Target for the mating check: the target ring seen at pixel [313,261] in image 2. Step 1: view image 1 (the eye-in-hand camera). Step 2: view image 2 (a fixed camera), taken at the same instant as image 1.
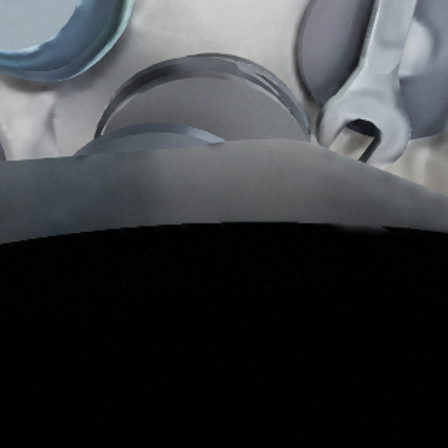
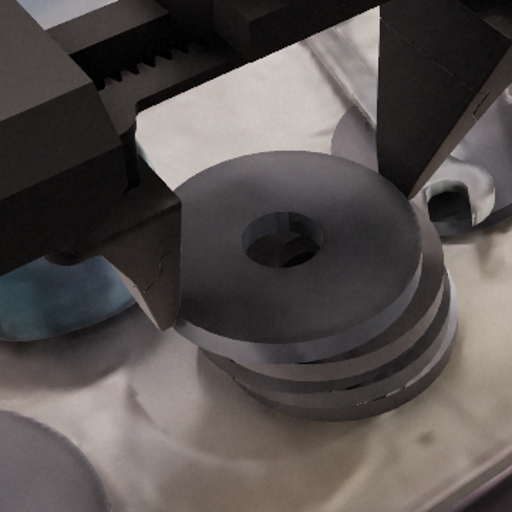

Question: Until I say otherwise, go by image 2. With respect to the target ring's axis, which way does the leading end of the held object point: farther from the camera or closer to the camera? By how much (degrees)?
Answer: Closer, 3°

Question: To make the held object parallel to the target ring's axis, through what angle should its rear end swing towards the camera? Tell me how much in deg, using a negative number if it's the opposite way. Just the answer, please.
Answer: +3

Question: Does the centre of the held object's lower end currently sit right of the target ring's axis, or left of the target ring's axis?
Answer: Left

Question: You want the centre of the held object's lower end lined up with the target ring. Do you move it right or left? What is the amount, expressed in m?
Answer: Right, 0.008 m

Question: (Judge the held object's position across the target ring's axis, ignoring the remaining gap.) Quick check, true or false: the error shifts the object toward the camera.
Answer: True

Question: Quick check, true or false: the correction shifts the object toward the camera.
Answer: False

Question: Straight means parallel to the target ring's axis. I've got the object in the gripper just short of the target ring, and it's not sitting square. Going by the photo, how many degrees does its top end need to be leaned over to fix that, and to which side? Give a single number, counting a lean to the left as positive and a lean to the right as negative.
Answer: 2°

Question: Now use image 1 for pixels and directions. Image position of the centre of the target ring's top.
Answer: (200, 180)

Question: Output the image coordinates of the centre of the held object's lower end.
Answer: (158, 233)

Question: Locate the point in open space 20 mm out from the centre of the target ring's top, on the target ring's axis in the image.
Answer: (205, 216)

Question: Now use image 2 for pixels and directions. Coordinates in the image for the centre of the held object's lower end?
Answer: (283, 259)

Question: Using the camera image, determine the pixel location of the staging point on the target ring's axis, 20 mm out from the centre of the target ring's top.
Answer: (310, 212)

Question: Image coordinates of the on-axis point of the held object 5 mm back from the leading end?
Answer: (282, 246)

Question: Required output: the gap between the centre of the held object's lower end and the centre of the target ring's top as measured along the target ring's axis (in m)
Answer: 0.017 m

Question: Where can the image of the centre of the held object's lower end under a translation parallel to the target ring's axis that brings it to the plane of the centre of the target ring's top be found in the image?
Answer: (287, 301)

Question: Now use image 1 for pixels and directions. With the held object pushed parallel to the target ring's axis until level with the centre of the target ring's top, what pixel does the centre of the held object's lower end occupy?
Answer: (159, 201)

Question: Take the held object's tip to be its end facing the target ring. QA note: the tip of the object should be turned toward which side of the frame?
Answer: Right

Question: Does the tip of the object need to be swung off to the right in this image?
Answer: Yes.
